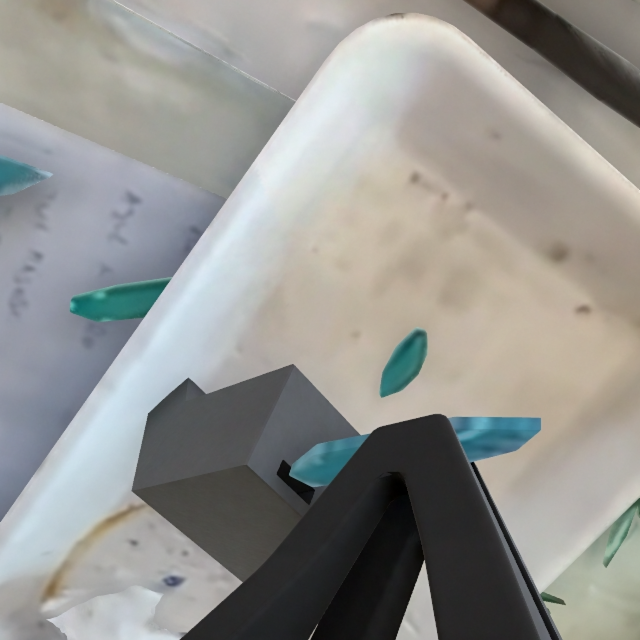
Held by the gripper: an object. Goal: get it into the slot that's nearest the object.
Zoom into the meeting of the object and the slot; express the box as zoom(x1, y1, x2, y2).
zoom(200, 380, 370, 550)
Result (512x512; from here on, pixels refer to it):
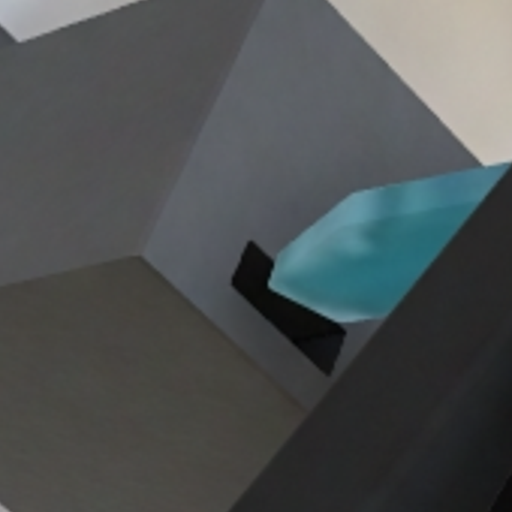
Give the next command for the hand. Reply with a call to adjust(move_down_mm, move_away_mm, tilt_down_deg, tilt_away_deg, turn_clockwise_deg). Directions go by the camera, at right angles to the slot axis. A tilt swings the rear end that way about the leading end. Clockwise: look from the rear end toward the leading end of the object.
adjust(2.2, 2.3, -1, -11, -1)
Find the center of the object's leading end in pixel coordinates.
(279, 277)
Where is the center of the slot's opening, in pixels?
(289, 308)
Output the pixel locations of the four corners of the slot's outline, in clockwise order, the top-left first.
(249, 237), (347, 331), (329, 378), (229, 284)
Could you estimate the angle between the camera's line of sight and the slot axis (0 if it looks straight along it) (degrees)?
46°
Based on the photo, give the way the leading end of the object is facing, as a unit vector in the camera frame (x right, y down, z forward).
[-0.84, 0.26, 0.48]
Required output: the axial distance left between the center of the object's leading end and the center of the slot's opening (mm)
1.8 mm
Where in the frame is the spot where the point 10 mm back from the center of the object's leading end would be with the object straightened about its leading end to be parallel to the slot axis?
(387, 255)
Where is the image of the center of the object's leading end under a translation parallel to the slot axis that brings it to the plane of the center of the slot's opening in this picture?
(260, 281)
